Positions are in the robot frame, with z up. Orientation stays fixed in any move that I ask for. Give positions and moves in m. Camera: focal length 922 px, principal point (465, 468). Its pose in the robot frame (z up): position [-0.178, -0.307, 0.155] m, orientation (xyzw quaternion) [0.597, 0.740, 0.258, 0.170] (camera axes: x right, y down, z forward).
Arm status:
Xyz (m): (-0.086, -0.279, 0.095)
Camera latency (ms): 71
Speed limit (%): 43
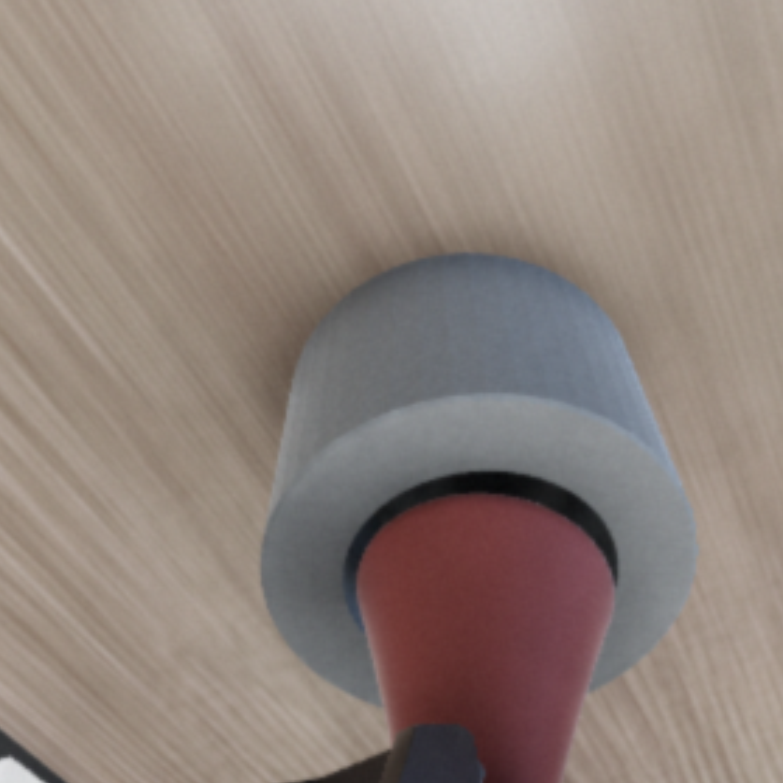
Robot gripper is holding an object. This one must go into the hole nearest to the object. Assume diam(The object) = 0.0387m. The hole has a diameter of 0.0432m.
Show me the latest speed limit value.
43%

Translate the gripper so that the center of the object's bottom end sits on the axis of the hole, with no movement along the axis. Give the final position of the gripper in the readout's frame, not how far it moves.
(-0.084, -0.279, 0.095)
